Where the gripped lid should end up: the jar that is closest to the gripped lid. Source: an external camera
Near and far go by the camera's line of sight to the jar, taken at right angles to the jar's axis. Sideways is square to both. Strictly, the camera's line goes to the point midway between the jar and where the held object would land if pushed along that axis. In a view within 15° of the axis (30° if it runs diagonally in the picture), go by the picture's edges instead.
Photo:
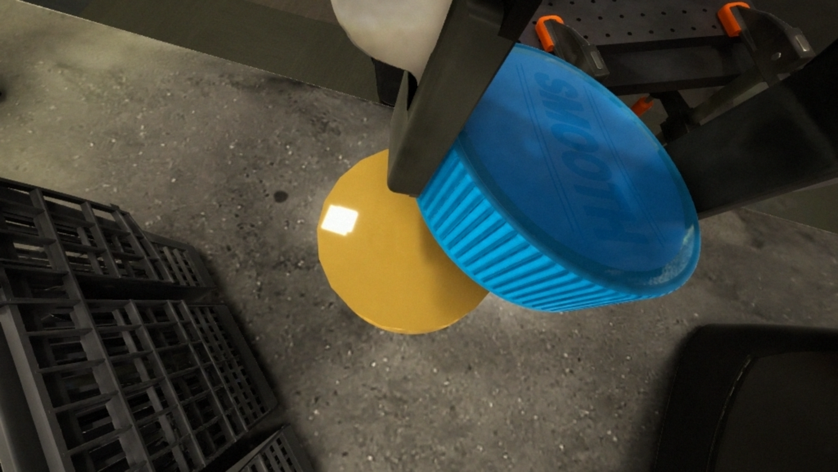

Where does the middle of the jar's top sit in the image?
(413, 229)

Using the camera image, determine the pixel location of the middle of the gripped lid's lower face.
(522, 190)

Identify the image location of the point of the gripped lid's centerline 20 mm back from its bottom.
(579, 143)

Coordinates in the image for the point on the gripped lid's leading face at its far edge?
(545, 131)

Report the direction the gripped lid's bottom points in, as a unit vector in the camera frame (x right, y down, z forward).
[-0.31, 0.40, 0.86]

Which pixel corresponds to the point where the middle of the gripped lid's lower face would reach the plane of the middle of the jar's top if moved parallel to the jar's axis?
(504, 208)

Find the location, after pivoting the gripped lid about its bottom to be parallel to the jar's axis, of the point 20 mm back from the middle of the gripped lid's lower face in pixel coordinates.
(561, 152)

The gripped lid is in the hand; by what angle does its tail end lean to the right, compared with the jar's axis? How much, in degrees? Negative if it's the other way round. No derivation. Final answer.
8.1

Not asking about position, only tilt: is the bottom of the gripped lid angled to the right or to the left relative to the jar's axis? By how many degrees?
Left, 8.1°

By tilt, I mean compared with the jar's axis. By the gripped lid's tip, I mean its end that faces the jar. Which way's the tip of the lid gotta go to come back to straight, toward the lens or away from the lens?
Away

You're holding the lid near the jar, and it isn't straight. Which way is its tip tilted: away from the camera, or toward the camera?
toward

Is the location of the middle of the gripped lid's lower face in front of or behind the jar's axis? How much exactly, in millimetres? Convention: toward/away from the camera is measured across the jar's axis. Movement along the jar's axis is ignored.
Behind, 24.6 mm

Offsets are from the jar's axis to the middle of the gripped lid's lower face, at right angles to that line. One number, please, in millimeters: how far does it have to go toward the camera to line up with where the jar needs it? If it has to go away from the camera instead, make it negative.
+24.6 mm
